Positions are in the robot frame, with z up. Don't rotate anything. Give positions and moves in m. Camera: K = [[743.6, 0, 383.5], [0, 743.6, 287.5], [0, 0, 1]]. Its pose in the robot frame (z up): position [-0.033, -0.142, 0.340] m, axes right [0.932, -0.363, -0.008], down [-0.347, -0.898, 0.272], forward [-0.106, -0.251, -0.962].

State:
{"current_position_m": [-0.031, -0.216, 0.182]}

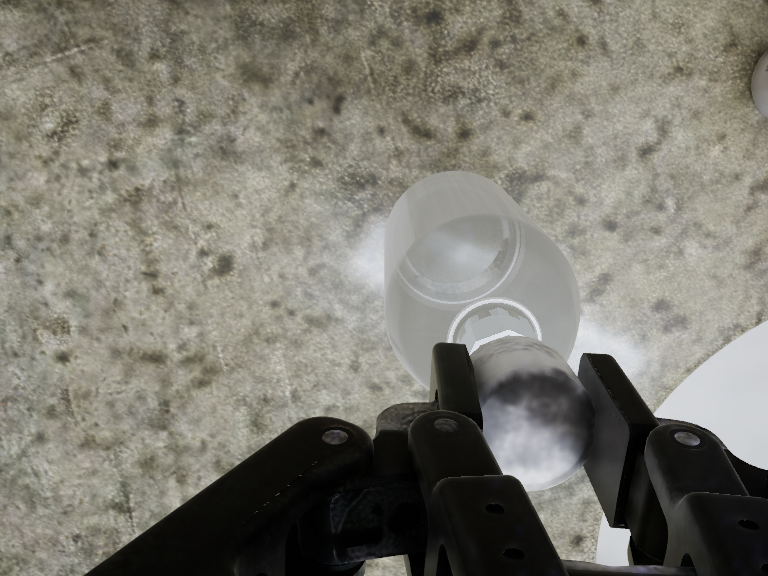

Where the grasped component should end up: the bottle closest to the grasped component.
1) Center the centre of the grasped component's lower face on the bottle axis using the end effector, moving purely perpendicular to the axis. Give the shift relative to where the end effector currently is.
[0.000, -0.003, 0.000]
